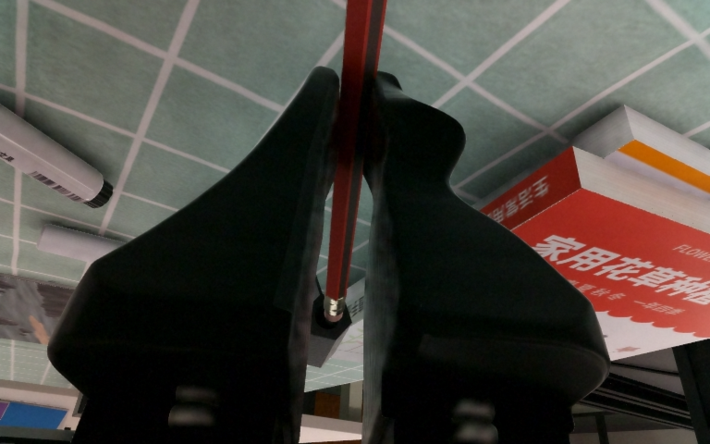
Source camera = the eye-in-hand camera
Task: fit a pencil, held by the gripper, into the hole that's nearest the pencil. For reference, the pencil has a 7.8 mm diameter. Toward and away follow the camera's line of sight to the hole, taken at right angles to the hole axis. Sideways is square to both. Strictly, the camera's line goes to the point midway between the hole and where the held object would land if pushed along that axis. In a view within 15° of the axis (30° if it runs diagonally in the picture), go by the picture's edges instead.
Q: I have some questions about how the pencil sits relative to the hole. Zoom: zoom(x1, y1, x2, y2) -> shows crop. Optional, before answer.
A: zoom(290, 250, 390, 350)
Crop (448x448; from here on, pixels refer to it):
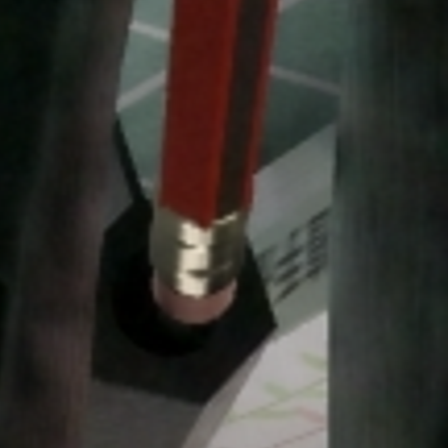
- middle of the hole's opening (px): [170, 298]
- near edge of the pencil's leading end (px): [177, 325]
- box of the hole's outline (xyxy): [111, 240, 228, 358]
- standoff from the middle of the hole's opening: 2 mm
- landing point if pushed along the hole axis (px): [189, 299]
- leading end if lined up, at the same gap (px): [173, 289]

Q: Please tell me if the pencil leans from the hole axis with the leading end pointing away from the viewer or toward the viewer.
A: toward

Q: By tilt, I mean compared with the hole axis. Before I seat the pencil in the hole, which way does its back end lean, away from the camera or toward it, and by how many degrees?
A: Away from the camera, by 8 degrees.

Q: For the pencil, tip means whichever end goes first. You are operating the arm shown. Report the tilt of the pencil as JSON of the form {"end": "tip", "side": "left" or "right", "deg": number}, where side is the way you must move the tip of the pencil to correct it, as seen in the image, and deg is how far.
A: {"end": "tip", "side": "left", "deg": 8}

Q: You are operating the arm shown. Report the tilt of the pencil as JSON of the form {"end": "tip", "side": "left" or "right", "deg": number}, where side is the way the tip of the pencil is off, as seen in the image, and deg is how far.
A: {"end": "tip", "side": "right", "deg": 8}
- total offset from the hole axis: 2 mm
